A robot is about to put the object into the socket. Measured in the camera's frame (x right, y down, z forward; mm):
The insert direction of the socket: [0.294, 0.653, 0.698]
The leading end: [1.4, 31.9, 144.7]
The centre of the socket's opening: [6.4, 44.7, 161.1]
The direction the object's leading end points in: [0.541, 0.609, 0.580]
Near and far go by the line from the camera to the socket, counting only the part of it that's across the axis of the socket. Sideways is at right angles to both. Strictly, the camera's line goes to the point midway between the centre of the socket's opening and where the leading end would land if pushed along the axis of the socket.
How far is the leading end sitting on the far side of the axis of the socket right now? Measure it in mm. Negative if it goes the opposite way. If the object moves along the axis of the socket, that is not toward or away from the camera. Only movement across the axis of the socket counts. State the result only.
-2.2
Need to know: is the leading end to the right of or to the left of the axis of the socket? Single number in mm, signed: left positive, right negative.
-0.3
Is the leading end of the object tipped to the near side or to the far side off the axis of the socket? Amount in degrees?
near side, 9 degrees
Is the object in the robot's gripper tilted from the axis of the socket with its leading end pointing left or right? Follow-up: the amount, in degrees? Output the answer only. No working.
right, 13 degrees
